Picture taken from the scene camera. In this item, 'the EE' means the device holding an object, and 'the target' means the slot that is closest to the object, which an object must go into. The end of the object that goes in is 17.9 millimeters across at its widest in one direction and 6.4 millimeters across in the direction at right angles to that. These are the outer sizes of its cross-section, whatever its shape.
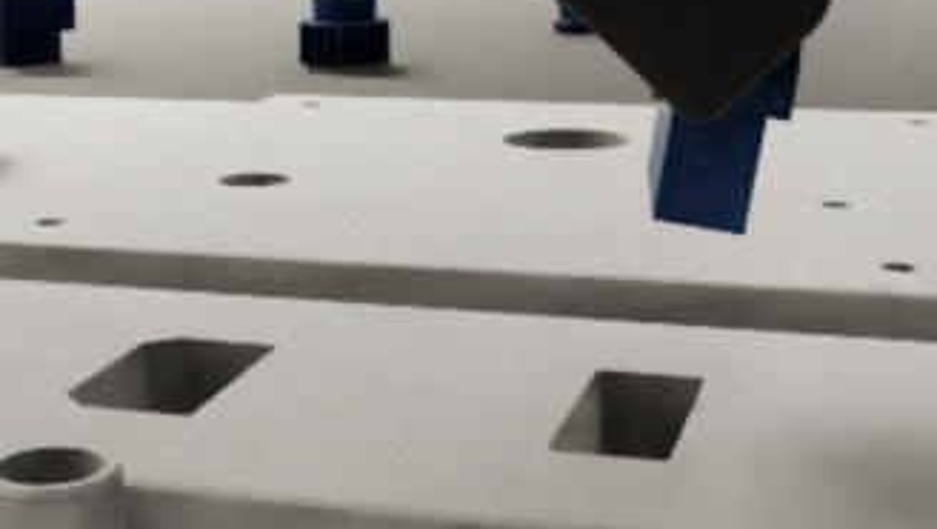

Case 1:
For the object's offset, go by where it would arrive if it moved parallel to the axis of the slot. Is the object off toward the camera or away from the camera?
away from the camera

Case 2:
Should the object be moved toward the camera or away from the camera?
toward the camera

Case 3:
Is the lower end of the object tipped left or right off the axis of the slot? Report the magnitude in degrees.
9° left

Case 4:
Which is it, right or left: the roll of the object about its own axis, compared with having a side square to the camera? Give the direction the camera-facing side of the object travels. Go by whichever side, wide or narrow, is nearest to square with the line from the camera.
Right

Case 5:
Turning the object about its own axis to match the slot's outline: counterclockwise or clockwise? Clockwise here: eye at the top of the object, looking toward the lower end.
Clockwise

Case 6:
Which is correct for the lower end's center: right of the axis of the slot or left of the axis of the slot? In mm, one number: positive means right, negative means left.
4.5

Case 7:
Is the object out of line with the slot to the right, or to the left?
right
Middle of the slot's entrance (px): (630, 410)
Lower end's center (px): (692, 199)
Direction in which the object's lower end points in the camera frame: [-0.12, 0.97, 0.19]
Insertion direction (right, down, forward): [0.02, 0.99, 0.13]
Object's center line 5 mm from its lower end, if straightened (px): (693, 132)
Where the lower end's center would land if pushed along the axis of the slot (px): (691, 403)
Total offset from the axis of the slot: 5.0 mm
